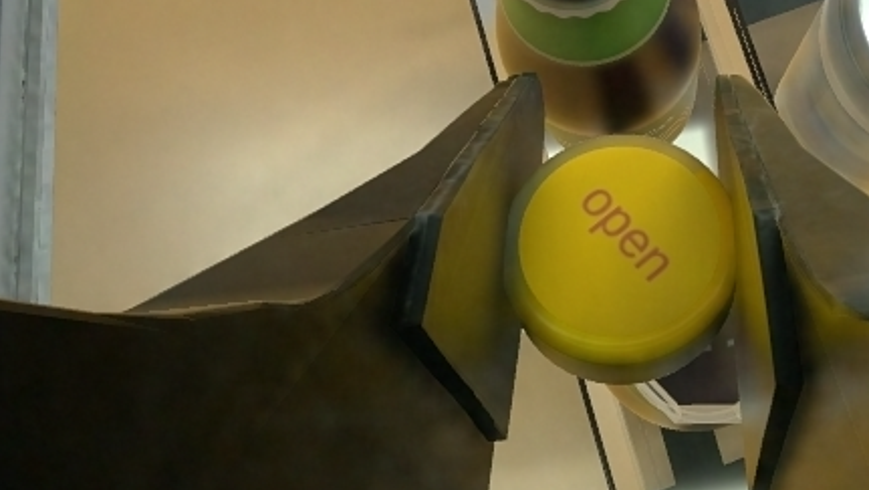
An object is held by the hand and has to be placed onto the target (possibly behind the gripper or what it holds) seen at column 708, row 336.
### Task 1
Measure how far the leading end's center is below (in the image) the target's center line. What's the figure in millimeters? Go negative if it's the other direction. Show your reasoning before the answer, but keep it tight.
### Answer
Leading end at (624, 269), target at (708, 336)
Gap along the axis ≈ 8.9 mm
Pushed straight on, it lands at (627, 270)
Its miss has a component of 65.8 px up in the image
Scale that way ≈ 6.7 px/mm
Offset = 65.8 / 6.7 = 9.8 mm
So: -9.8

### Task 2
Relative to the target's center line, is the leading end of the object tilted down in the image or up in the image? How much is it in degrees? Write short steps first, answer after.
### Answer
Leading end at (624, 269)
10 mm back along its center line: (621, 244)
If it were straight, that would be at (620, 269)
The difference has a component of 25.0 px up in the image
At about 7.54 px/mm, that's 25.0 / 7.54 = 3.3 mm
Its back end leans asin(3.3 / 10) = 19° that way, so its leading end points down in the image
So: down, 19°

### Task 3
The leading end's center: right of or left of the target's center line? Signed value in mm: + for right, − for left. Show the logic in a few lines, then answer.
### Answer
Leading end at (624, 269), target at (708, 336)
Gap along the axis ≈ 8.9 mm
Pushed straight on, it lands at (627, 270)
Its miss has a component of 81.0 px left
Scale that way ≈ 6.46 px/mm
Offset = 81.0 / 6.46 = 12.5 mm
So: -12.5

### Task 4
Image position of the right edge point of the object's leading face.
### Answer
(737, 269)

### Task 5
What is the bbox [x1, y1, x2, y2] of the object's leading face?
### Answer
[511, 168, 736, 386]

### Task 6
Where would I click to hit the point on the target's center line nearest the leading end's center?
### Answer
(710, 340)
